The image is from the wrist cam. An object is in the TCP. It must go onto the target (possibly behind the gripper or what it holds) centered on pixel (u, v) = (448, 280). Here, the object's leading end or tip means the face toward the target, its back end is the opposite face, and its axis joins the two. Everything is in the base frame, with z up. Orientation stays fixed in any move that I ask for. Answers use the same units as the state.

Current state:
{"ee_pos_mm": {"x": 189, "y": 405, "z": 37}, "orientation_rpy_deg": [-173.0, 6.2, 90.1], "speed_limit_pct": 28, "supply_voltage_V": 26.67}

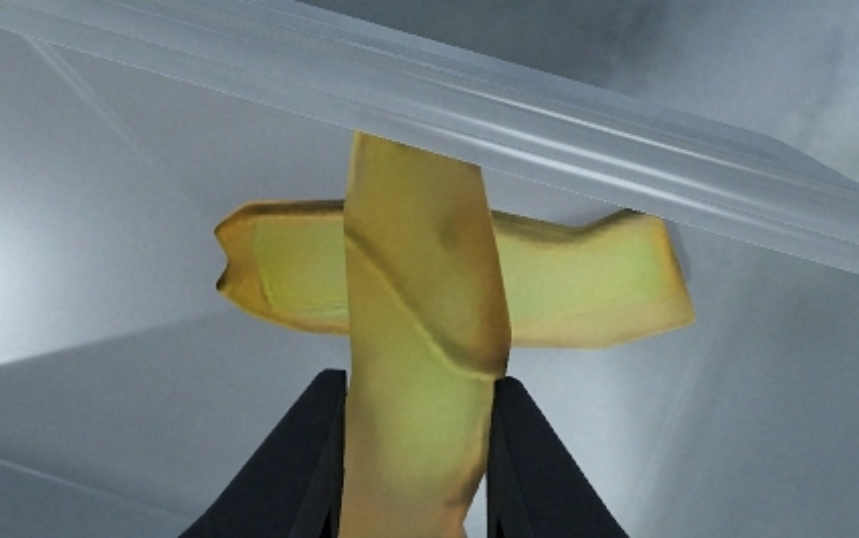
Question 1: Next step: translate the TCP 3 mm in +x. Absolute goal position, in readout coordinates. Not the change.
{"x": 192, "y": 405, "z": 37}
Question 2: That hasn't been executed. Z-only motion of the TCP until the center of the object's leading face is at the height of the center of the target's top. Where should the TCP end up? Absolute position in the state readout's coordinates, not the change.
{"x": 189, "y": 405, "z": 7}
